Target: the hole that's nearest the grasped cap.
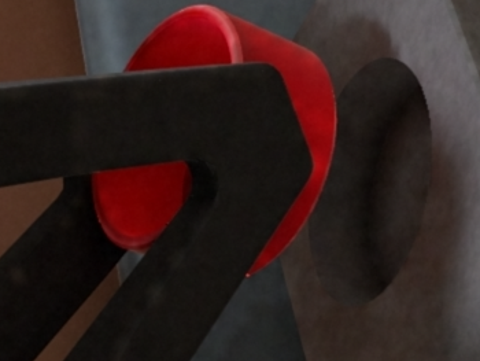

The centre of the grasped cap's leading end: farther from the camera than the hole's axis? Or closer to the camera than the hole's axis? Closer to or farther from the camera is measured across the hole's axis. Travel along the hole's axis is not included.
farther

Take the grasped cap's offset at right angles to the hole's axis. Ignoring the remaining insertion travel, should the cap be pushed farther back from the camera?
No.

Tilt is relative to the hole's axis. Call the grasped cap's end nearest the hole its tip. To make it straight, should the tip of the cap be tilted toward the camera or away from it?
The tip should be tilted 8° toward the camera.

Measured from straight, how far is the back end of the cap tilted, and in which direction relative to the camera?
8°, toward the camera

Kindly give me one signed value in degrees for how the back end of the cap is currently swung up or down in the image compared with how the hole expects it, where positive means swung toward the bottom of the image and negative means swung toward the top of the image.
-9°

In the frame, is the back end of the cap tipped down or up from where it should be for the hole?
up

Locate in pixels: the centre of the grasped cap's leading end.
(263, 163)

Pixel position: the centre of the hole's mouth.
(366, 181)

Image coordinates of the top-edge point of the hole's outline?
(388, 57)

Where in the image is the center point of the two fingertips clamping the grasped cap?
(228, 119)

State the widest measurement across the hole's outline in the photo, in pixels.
252 px

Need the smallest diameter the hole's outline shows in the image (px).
118 px

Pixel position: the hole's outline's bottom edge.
(344, 305)

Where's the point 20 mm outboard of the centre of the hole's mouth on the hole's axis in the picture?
(222, 156)

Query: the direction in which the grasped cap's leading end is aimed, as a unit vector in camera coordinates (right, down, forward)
[0.80, 0.29, 0.53]

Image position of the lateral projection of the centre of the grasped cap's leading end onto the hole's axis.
(278, 166)

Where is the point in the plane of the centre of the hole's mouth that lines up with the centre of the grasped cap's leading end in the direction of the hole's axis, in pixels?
(350, 179)

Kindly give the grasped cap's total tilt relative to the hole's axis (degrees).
12°
